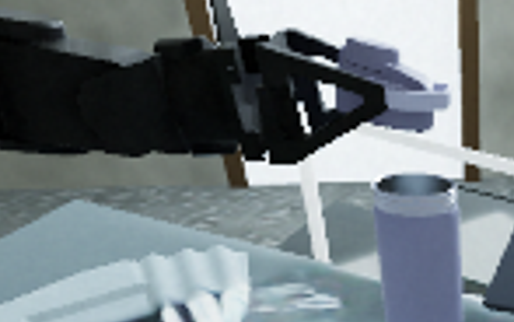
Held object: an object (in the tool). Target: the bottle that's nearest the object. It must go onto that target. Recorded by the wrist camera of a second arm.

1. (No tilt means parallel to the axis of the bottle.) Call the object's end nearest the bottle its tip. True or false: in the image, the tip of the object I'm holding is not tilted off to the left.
False
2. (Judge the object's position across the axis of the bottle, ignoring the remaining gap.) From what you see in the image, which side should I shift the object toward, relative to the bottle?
The right
